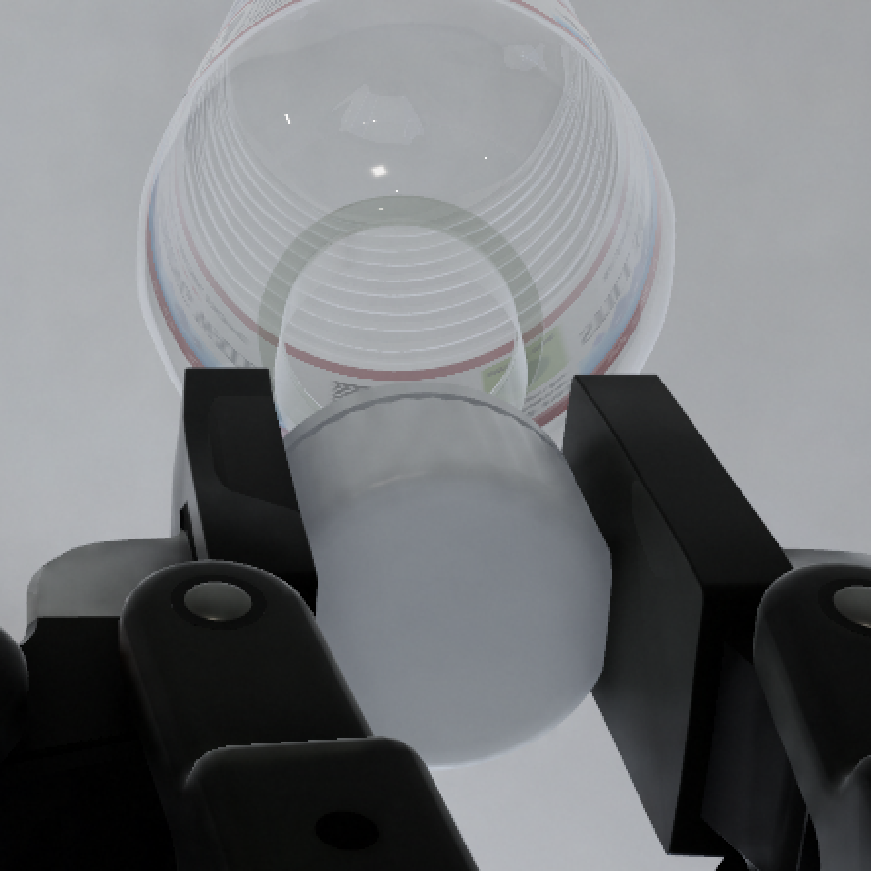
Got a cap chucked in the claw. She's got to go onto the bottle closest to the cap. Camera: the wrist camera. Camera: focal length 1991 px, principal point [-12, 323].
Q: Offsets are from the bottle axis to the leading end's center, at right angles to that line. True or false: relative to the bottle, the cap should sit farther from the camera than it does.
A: False

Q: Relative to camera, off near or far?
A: Far

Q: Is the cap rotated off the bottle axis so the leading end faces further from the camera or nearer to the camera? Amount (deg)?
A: nearer, 5 deg

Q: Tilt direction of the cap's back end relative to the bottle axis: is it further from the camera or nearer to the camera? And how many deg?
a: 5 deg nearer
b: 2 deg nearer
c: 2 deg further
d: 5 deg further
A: d

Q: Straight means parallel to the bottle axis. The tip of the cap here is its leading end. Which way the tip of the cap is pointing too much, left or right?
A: It points too much to the left.

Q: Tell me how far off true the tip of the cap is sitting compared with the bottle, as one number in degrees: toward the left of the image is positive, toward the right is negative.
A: 9°
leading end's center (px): [408, 534]
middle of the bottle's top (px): [398, 335]
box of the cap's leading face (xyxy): [239, 382, 580, 677]
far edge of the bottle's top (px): [402, 468]
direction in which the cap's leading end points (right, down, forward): [0.03, -0.37, 0.93]
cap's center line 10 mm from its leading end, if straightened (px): [410, 584]
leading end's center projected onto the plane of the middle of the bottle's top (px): [403, 363]
